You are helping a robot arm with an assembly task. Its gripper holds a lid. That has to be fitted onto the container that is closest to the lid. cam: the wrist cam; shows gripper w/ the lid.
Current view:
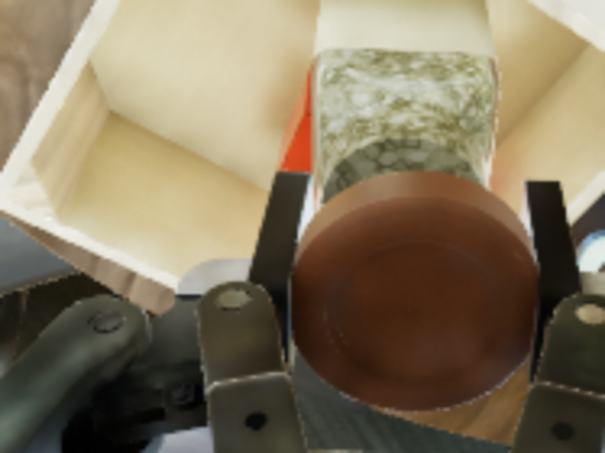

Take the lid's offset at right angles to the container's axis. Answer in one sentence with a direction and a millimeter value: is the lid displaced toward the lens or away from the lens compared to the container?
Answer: It is displaced 6 mm toward the lens.
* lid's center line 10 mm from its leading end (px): (415, 309)
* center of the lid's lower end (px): (414, 278)
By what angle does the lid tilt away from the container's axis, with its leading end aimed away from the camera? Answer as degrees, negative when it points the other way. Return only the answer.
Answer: 8.1
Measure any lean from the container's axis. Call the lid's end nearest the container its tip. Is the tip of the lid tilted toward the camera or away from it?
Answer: away
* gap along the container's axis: 28 mm
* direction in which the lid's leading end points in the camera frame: [0.00, -0.48, 0.88]
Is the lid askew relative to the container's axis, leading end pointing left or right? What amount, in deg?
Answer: 0.0 deg
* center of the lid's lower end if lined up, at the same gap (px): (402, 301)
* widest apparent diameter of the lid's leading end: 246 px
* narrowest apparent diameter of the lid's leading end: 205 px
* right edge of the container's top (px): (492, 210)
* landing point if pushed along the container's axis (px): (414, 187)
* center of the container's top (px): (403, 210)
